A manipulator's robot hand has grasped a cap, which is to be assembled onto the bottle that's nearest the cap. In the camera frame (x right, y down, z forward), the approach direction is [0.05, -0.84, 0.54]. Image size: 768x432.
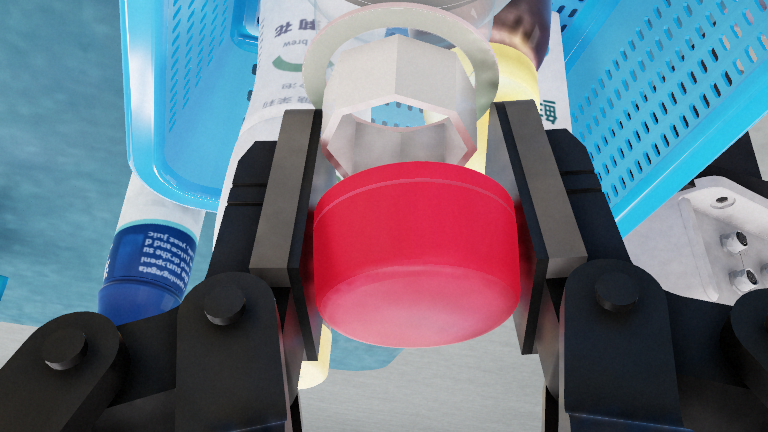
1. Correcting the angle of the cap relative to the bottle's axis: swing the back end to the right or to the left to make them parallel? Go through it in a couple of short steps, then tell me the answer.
Leading end at (413, 219)
10 mm back along its center line: (416, 277)
If it were straight, that would be at (411, 277)
The difference has a component of 4.7 px to the right
At about 6.85 px/mm, that's 4.7 / 6.85 = 0.7 mm
Its back end leans asin(0.7 / 10) = 4° that way, so its leading end points to the left
Answer: Left
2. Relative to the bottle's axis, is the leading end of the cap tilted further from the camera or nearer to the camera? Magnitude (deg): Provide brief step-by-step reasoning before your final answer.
If it were straight, the cap would be seen about 58° from end-on
It's seen about 58° from end-on
Its back end leans 58 - 58 = 0°
Answer: 0°
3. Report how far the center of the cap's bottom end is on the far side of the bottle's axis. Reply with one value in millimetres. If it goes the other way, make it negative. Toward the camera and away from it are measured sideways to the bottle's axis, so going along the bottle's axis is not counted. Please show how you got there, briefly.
Leading end at (413, 219), bottle at (396, 148)
Gap along the axis ≈ 11.1 mm
Pushed straight on, it lands at (415, 161)
Its miss has a component of 12.2 px further from the camera
Scale that way ≈ 3.81 px/mm
Offset = 12.2 / 3.81 = 3.2 mm
Answer: +3.2
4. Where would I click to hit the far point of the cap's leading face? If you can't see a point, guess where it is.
(410, 266)
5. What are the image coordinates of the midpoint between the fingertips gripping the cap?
(410, 168)
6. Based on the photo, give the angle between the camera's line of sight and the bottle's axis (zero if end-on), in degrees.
52
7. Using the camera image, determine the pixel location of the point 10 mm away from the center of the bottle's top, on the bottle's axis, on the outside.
(393, 201)
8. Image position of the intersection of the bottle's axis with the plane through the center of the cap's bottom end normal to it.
(393, 206)
